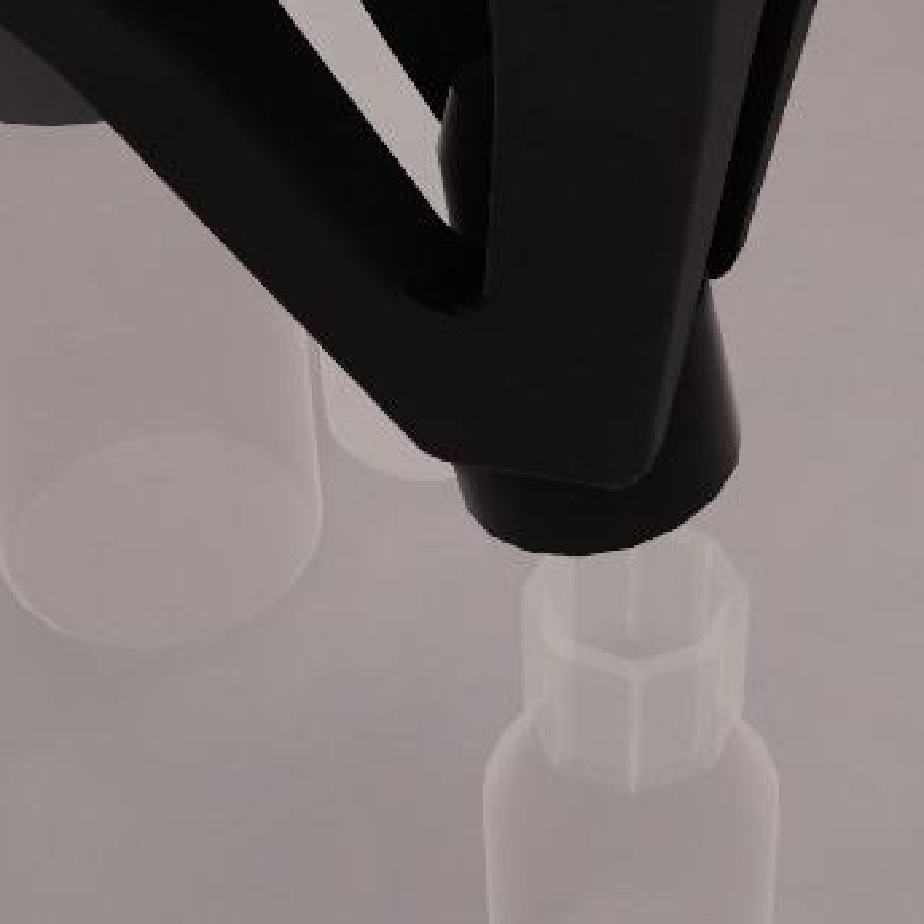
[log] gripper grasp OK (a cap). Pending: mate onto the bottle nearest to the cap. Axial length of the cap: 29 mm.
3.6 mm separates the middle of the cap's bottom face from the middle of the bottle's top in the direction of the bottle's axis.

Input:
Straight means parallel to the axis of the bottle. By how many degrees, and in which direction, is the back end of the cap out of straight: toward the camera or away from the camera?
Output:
3°, away from the camera
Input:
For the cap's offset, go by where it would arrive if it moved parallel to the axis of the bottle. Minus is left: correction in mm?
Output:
2 mm
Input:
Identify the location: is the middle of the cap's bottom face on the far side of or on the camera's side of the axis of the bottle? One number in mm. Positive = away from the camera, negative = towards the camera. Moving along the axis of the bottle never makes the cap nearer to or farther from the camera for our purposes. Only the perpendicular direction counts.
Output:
+8
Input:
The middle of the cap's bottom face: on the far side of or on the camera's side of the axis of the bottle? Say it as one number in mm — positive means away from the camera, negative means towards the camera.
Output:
+8
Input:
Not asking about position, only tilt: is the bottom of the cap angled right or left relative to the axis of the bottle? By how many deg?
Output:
right, 11°
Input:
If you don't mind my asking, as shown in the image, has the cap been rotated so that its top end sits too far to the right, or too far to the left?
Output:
Its top end sits 11° too far to the left.
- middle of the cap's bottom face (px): [600, 456]
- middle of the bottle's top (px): [635, 591]
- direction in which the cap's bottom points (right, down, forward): [0.20, 0.80, 0.56]
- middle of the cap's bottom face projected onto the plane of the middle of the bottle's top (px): [599, 496]
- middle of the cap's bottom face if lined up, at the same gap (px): [636, 550]
